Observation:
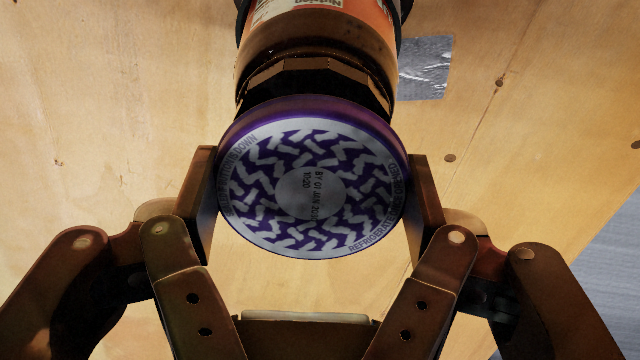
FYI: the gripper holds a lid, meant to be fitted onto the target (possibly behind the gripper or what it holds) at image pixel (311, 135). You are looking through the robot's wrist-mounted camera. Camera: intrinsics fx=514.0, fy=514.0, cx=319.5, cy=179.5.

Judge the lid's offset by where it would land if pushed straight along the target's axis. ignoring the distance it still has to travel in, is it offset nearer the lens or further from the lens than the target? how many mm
nearer the lens, 2 mm

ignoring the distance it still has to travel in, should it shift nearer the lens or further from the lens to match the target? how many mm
further from the lens, 2 mm

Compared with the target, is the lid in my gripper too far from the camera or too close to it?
It's too close to the camera.

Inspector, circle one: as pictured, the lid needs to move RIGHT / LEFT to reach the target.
Left

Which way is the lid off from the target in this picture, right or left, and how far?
Right, 1 mm

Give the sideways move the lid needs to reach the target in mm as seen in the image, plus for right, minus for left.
-1 mm

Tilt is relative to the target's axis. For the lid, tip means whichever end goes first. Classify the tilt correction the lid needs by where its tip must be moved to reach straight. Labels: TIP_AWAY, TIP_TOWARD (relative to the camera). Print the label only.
TIP_TOWARD
